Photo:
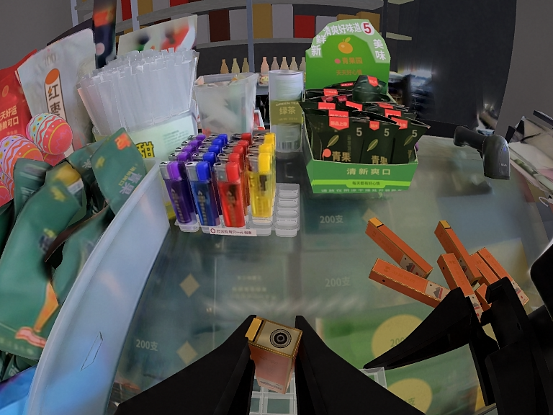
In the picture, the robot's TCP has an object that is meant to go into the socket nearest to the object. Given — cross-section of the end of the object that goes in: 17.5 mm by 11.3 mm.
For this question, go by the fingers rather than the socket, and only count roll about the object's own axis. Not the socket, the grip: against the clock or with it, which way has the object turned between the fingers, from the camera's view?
with

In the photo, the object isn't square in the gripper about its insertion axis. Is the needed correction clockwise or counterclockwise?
Counterclockwise

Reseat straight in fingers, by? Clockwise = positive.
-19°

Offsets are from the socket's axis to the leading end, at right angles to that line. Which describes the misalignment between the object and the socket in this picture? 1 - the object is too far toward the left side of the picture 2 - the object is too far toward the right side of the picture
1

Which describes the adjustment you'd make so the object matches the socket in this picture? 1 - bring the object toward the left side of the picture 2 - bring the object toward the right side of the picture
2

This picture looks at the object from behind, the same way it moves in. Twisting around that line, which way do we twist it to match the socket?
Counterclockwise.

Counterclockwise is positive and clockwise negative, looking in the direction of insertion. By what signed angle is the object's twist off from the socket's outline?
-19°
